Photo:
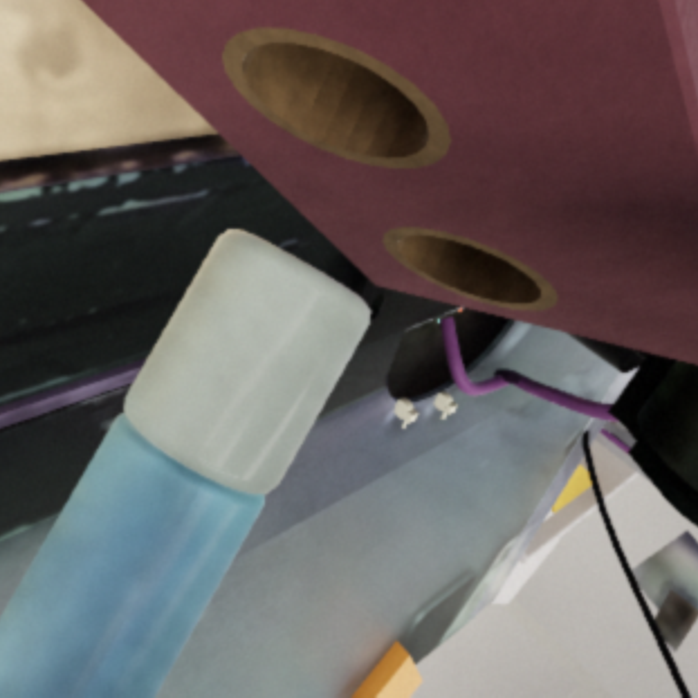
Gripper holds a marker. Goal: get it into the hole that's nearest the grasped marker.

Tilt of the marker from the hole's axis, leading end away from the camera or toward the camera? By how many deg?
10° toward

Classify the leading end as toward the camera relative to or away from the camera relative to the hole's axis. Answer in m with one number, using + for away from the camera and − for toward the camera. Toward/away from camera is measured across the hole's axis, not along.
0.0058

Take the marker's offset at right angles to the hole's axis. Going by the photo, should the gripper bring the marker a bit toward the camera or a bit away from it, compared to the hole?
A bit toward the camera, 5.8 mm.

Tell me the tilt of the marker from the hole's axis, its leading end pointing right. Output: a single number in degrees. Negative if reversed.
5

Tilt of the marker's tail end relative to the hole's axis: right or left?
left
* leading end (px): (301, 265)
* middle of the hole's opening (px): (333, 104)
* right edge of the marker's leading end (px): (375, 308)
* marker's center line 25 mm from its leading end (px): (194, 452)
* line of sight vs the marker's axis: 87°
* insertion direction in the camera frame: [0.41, -0.88, 0.24]
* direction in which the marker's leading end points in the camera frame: [0.50, -0.86, 0.06]
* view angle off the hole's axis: 65°
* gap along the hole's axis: 0.0177 m
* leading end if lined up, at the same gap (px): (271, 238)
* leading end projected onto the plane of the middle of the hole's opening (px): (358, 138)
